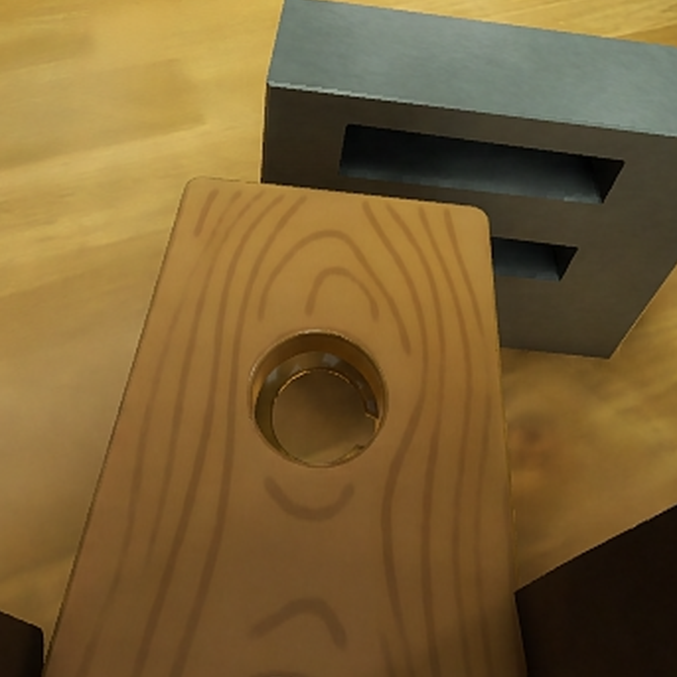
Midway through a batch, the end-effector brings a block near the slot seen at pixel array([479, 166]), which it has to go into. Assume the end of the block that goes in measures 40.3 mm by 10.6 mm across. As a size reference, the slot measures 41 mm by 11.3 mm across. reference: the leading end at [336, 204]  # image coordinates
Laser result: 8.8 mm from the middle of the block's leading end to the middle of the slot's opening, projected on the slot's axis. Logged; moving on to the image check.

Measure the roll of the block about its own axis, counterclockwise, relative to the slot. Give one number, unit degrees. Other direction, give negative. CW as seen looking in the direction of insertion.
3

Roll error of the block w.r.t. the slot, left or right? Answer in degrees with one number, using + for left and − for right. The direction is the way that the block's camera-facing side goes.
3

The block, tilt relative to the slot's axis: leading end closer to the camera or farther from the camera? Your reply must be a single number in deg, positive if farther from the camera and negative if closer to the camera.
-3

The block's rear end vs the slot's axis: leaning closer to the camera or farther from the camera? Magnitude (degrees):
farther, 3°

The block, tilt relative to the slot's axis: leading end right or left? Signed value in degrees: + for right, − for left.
1

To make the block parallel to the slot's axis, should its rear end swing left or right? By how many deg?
right, 1°
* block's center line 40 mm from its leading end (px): [301, 542]
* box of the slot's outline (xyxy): [337, 123, 627, 206]
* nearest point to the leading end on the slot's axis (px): [484, 215]
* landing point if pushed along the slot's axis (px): [340, 156]
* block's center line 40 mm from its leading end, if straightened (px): [304, 535]
